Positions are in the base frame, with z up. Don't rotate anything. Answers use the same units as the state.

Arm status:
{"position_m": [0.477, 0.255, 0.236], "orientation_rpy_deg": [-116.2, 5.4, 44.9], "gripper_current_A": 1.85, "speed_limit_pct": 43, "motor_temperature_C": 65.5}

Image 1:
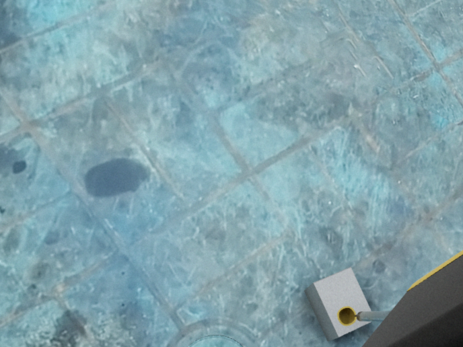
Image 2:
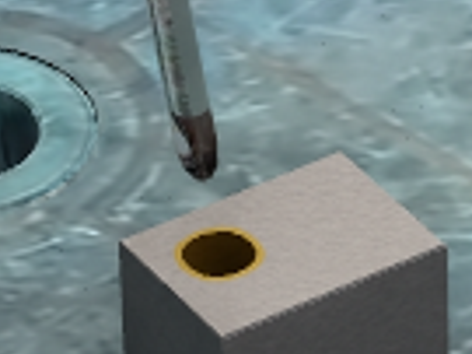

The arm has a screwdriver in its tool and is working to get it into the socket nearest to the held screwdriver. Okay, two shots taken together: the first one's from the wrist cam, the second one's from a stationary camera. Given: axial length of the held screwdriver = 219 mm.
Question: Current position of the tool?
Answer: [0.477, 0.255, 0.236]

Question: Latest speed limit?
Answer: 43%
